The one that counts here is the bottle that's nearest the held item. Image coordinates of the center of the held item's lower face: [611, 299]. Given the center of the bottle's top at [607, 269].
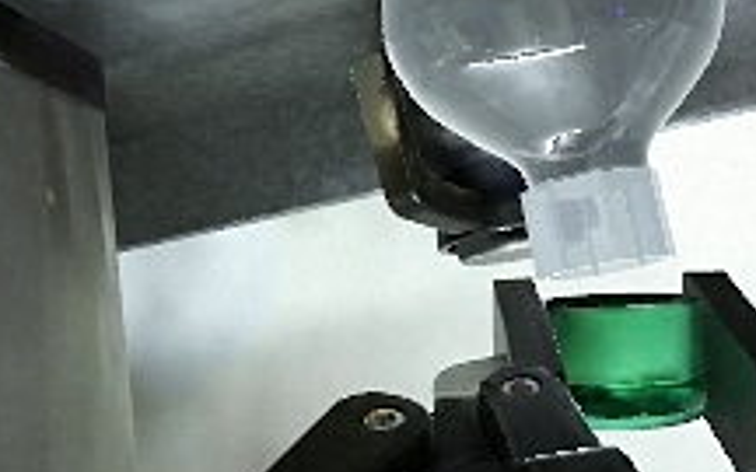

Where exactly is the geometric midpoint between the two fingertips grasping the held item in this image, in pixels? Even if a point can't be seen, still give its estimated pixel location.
[605, 325]
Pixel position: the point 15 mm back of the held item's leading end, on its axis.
[617, 384]
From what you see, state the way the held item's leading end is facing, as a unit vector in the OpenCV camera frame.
[-0.06, -1.00, 0.05]
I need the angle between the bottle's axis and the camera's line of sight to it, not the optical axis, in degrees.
85 degrees
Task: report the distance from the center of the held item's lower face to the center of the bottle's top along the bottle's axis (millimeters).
5.5 mm
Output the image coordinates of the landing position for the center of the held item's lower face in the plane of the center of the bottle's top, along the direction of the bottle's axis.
[605, 268]
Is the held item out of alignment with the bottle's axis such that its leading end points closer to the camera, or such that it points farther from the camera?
closer
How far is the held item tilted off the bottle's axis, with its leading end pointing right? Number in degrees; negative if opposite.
+8
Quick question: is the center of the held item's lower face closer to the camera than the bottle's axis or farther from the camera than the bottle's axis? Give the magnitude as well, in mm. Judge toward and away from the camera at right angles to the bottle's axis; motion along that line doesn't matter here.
Unclear from this view: probably between 9.0 mm closer and 20.0 mm farther. A closer look or another angle would help.
